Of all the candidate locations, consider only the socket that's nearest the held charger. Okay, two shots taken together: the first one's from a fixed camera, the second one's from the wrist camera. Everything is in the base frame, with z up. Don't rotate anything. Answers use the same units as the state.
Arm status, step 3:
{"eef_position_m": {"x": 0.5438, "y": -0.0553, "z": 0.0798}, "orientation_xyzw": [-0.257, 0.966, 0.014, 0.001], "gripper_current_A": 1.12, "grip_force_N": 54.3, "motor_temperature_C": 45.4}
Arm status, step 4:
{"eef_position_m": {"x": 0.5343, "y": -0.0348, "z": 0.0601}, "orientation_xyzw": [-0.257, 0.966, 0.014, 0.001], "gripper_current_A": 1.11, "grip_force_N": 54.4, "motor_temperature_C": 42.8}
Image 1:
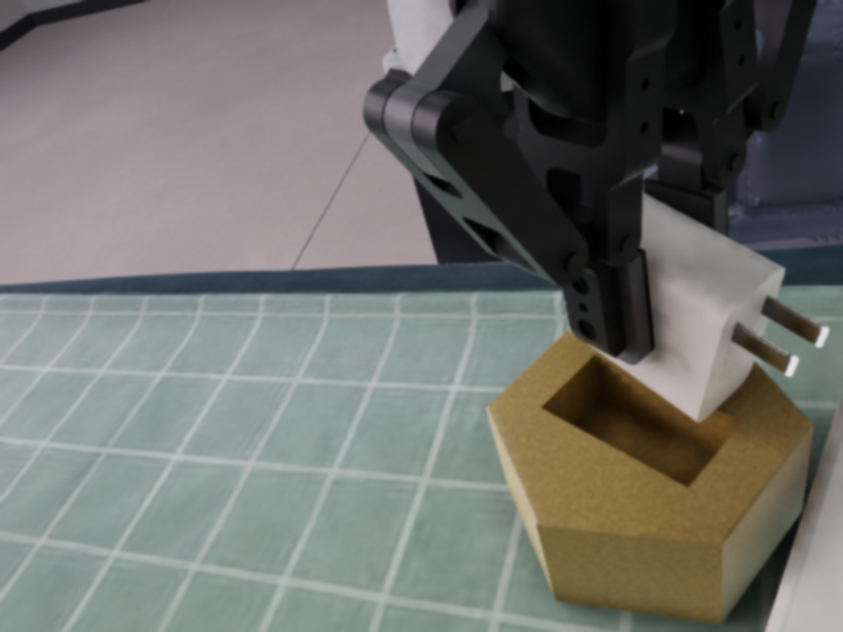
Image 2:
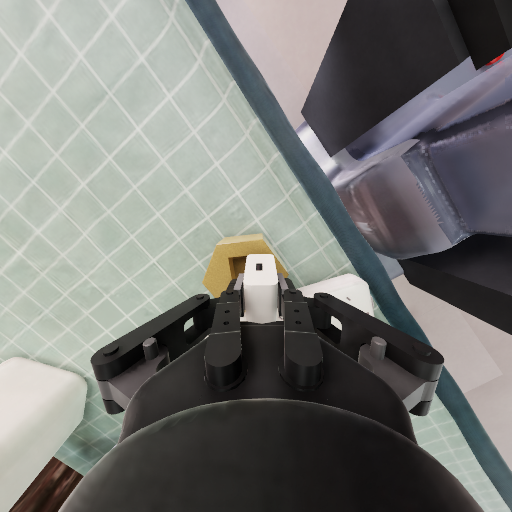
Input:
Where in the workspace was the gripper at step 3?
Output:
{"x": 0.5438, "y": -0.0553, "z": 0.0798}
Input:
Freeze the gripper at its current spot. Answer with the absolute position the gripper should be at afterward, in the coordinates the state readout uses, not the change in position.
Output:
{"x": 0.5343, "y": -0.0348, "z": 0.0601}
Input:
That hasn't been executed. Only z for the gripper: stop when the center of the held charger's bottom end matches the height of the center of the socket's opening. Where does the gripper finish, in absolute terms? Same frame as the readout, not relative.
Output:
{"x": 0.5343, "y": -0.0348, "z": 0.0536}
